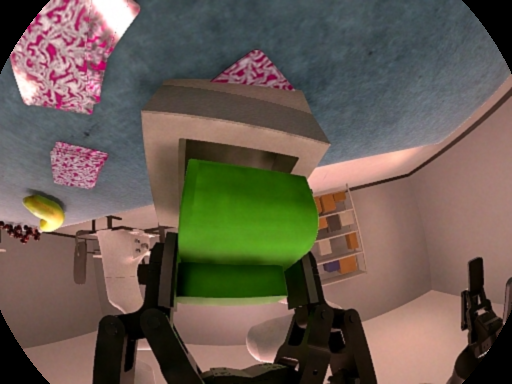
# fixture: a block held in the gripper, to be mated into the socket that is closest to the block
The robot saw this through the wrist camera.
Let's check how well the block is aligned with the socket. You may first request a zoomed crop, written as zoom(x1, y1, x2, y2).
zoom(110, 80, 340, 310)
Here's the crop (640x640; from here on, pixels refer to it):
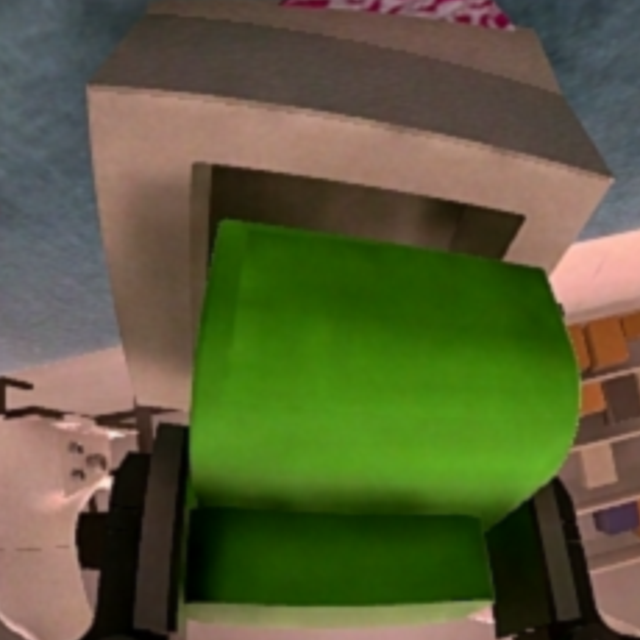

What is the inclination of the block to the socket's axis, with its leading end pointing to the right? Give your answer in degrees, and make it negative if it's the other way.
-0.4

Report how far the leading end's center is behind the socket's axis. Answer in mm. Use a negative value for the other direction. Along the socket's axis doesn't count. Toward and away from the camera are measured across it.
4

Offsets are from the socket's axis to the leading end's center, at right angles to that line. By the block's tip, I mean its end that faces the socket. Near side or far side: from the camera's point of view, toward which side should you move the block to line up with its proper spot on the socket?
Near side

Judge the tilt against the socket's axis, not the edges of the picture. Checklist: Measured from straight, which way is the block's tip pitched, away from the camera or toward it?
The tip is pitched 1.8° away from the camera.

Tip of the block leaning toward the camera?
No

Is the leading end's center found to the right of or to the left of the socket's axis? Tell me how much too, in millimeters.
right, 4 mm

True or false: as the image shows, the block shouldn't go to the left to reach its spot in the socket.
False

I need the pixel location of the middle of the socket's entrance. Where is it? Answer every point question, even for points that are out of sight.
[334, 302]

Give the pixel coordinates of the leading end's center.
[355, 349]

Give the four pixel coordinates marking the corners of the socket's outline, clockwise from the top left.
[191, 160], [528, 215], [424, 389], [193, 368]

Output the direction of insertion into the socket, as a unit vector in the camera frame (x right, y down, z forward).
[-0.09, -0.78, 0.62]

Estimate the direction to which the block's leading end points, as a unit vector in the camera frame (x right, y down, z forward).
[-0.10, -0.75, 0.65]

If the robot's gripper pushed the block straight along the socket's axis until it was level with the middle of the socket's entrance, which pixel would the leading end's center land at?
[354, 312]

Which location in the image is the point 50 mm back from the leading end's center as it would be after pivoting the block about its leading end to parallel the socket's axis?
[370, 584]
